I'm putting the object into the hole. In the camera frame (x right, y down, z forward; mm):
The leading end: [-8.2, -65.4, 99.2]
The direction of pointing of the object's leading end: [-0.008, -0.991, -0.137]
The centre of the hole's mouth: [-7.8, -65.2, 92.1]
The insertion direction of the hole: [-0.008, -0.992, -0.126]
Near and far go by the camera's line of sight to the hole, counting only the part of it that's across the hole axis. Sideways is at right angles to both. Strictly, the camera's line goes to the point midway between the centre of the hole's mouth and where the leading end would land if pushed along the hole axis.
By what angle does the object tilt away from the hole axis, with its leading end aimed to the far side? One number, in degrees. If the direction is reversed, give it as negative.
-1

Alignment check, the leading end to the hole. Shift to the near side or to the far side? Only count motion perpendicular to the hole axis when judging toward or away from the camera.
Near side

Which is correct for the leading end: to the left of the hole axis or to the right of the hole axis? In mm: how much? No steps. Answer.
0.1 mm right
